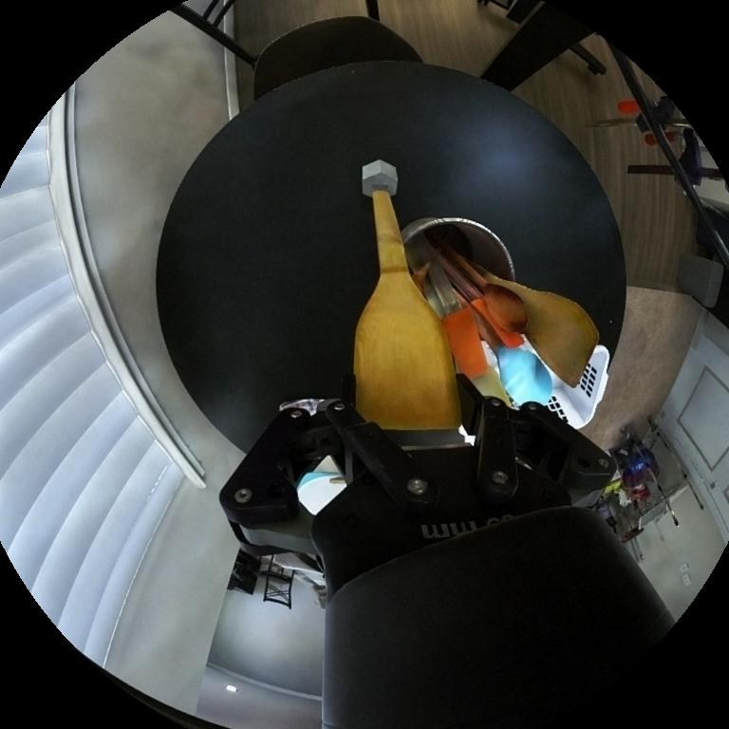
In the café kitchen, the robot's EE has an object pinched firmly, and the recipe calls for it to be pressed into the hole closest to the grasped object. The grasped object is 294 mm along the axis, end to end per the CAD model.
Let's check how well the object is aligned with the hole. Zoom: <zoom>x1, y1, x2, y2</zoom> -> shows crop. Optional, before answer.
<zoom>330, 140, 430, 240</zoom>
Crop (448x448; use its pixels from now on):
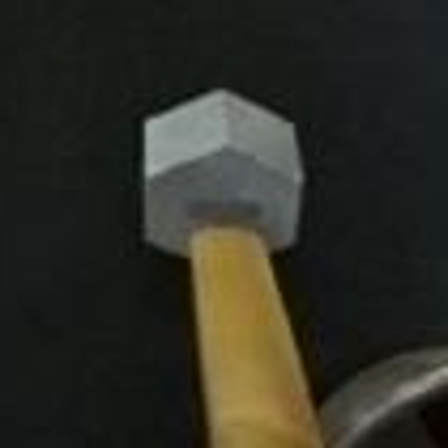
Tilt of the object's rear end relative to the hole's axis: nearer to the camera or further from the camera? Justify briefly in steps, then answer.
If it were straight, the object would be seen about 39° from end-on
It's seen about 23° from end-on
Its rear end leans 39 - 23 = 16° nearer to the camera, so its leading end points further from the camera
Final answer: Nearer
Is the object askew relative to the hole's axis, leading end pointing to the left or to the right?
Left
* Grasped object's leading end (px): (224, 235)
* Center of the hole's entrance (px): (222, 210)
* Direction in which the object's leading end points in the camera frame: [-0.02, -0.85, 0.53]
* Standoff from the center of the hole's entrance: 12.7 mm
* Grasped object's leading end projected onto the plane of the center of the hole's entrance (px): (222, 209)
